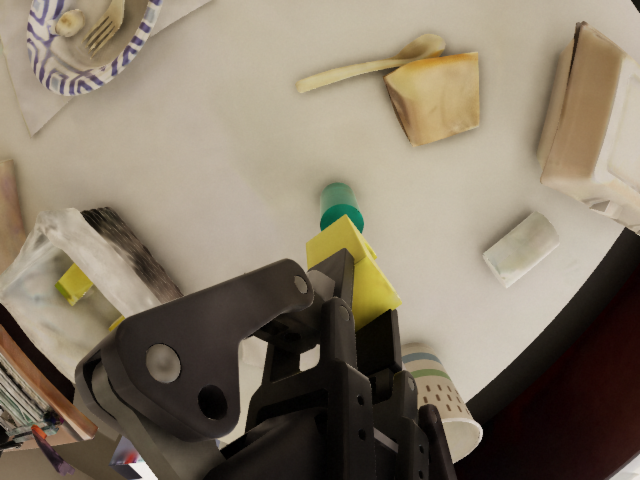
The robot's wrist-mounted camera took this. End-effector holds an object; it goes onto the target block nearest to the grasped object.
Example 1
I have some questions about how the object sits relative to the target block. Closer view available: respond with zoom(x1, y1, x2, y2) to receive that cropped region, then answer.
zoom(200, 170, 390, 360)
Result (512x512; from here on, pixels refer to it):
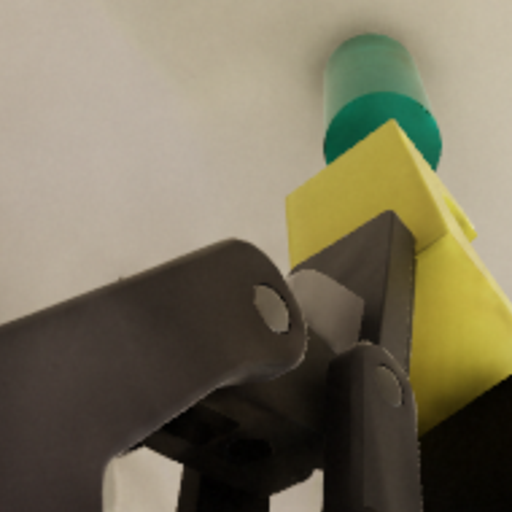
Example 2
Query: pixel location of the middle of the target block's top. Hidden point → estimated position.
[383, 149]
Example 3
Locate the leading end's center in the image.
[377, 208]
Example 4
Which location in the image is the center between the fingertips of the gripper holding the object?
[418, 321]
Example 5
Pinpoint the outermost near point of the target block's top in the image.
[375, 92]
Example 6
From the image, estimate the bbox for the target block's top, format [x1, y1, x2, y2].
[323, 91, 442, 204]
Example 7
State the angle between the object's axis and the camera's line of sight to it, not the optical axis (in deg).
23.2
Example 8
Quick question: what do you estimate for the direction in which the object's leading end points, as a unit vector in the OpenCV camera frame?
[-0.07, -0.35, 0.93]
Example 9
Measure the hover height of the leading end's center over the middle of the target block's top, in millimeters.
21.1
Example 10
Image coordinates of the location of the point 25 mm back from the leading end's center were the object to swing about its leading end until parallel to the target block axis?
[383, 261]
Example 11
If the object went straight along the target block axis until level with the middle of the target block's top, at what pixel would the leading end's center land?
[373, 172]
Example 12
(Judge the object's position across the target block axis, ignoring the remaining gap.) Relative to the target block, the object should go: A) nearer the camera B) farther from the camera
A
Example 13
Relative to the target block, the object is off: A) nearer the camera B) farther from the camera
B
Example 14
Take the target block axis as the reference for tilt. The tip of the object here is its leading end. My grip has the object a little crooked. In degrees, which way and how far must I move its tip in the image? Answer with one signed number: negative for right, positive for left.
-4.6°
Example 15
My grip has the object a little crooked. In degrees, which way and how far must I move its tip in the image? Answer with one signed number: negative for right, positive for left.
-4.6°
